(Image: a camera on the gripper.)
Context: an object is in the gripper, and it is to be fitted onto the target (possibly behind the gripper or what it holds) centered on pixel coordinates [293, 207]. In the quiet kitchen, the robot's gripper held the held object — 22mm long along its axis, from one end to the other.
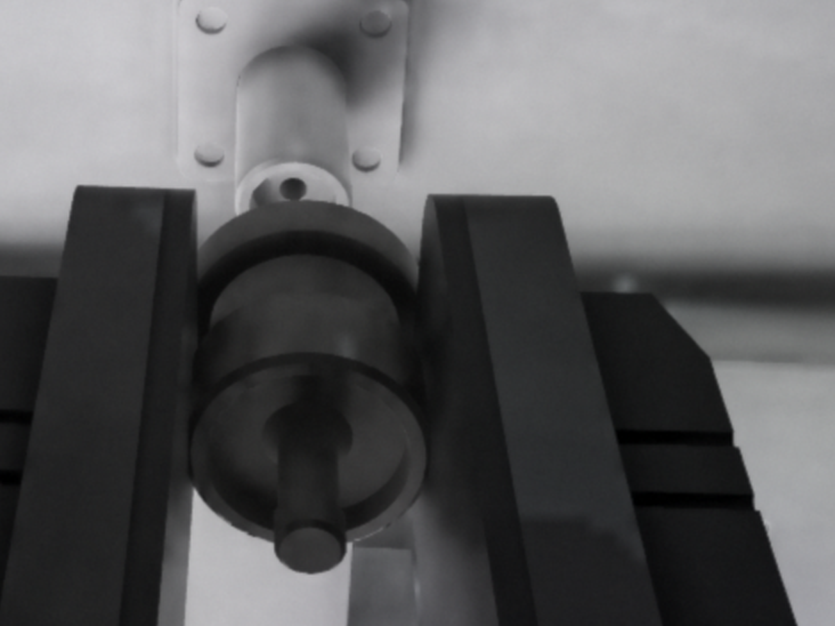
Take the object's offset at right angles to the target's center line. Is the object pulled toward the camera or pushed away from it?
pulled
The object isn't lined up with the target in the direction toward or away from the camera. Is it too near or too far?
Too near
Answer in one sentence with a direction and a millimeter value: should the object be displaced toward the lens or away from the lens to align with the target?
It should be displaced 4.3 mm away from the lens.
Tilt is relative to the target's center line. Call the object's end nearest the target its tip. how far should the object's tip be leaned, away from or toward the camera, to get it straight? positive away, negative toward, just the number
-4°
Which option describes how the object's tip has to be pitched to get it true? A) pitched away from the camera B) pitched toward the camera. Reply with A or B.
B
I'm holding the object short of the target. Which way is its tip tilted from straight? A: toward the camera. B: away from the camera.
B
